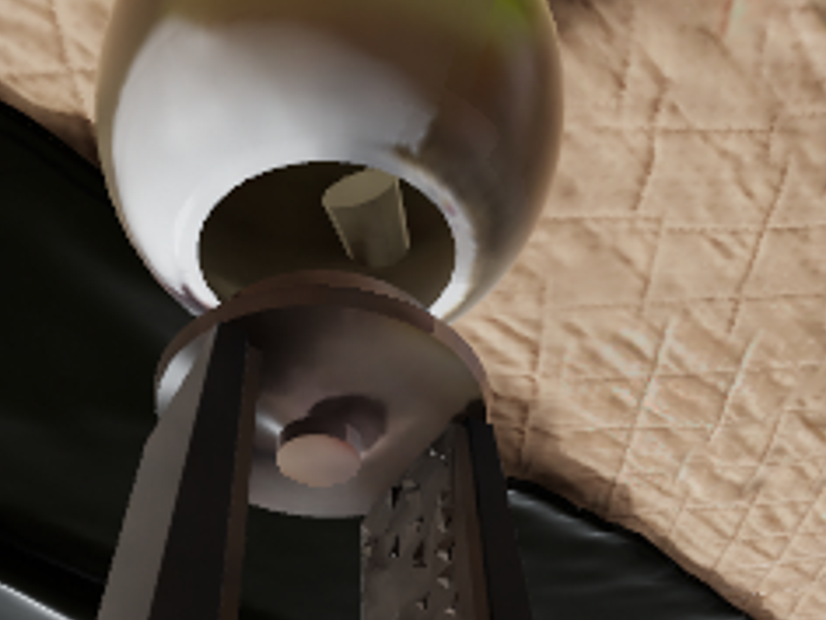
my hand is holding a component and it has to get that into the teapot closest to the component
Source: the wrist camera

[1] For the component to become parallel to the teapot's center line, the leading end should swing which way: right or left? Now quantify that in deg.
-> left, 1°
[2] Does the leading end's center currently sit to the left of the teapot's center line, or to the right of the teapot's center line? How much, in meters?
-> right, 0.0002 m
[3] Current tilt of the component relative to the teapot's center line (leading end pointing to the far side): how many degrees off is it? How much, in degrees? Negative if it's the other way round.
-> +5
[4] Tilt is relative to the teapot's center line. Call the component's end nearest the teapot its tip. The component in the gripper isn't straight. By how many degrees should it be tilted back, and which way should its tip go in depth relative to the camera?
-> 5°, tip toward the camera
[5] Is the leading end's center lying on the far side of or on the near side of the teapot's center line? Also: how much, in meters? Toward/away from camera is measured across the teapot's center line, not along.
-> far side, 0.0027 m
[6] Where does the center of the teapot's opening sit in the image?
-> [326, 261]
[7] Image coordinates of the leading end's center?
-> [324, 363]
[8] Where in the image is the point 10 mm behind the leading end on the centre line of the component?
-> [321, 417]
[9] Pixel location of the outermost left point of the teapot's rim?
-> [196, 257]
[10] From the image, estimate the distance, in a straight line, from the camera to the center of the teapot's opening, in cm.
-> 14.6 cm
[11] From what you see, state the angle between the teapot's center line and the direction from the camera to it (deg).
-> 46°
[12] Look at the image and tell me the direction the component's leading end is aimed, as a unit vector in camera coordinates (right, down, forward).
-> [0.07, -0.62, 0.78]
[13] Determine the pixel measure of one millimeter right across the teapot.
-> 6.6
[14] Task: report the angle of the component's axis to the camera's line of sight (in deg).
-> 47°
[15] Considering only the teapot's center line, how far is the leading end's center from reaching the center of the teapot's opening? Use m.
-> 0.0176 m
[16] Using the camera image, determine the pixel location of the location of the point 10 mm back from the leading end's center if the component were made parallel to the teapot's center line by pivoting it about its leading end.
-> [323, 421]
